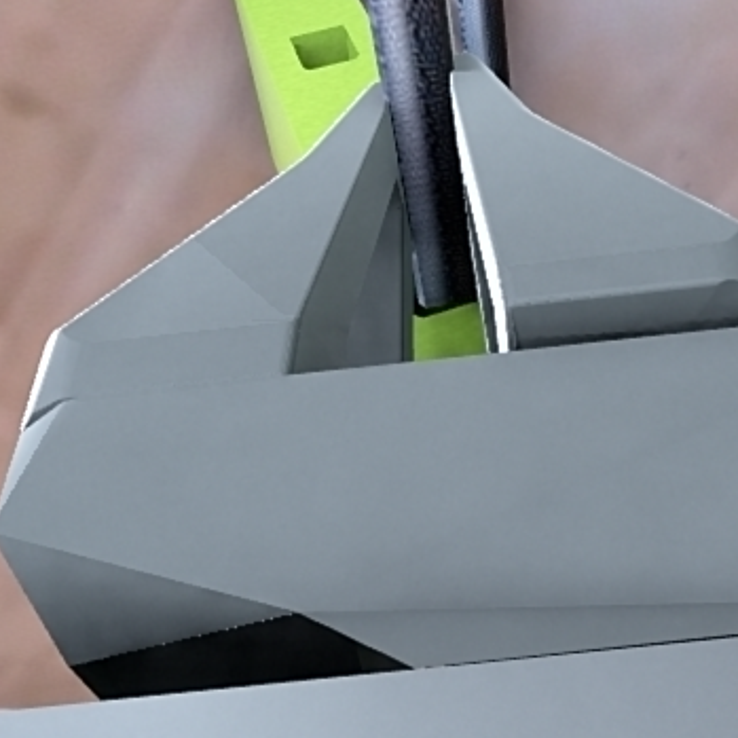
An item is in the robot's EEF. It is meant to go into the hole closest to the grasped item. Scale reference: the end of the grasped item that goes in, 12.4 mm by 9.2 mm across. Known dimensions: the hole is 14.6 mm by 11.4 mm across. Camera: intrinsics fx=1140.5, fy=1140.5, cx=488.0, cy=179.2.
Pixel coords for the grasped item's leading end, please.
[449, 277]
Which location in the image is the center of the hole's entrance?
[437, 278]
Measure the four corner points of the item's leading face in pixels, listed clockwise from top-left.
[418, 253], [479, 247], [483, 302], [419, 308]
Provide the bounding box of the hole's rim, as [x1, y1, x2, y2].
[387, 238, 489, 320]
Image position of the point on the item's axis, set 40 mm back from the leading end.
[416, 45]
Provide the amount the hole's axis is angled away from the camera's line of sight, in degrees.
48.4 deg
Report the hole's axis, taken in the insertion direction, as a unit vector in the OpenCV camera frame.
[0.08, 0.79, 0.60]
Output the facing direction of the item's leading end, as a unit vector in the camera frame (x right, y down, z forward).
[0.08, 0.78, 0.62]
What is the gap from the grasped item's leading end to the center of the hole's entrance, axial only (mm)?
1.2 mm
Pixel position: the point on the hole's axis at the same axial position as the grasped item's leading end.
[436, 272]
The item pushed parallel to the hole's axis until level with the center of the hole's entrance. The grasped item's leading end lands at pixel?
[450, 283]
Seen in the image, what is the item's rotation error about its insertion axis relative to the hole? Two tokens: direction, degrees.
clockwise 16.5
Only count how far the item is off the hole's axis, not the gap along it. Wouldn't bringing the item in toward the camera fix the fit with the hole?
No
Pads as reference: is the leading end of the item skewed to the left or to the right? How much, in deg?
right, 0.1 deg
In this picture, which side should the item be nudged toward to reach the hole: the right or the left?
It should be nudged toward the left.
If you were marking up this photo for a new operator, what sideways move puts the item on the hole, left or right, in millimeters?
Left, 1.8 mm
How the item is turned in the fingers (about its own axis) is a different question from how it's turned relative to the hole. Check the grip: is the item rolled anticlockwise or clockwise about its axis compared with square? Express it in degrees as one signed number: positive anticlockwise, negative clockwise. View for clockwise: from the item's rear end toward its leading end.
-0.5
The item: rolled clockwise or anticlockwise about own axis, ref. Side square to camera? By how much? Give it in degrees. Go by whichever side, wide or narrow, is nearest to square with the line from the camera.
clockwise, 4.0 deg
